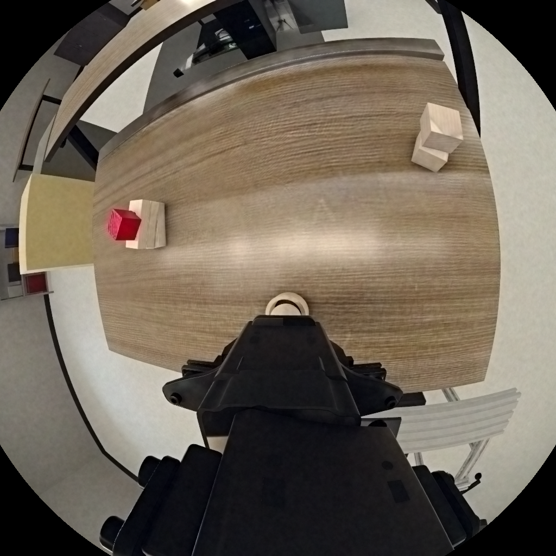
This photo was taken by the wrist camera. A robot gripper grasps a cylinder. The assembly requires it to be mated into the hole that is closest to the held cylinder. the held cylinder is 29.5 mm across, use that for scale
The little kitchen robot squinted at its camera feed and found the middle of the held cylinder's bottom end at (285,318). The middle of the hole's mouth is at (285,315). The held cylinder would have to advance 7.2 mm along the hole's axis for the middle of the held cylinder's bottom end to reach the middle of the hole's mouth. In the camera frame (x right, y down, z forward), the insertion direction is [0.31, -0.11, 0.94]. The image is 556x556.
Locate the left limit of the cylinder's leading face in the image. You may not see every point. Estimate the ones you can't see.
(269,318)

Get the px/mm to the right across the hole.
1.0

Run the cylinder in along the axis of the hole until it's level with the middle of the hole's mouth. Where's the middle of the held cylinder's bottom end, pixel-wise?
(287,316)

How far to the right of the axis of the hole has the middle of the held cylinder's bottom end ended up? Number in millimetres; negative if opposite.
3

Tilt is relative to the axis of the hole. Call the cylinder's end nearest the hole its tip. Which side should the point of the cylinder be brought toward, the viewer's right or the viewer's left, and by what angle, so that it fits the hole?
The viewer's right, 16°

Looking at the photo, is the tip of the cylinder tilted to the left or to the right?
To the left.
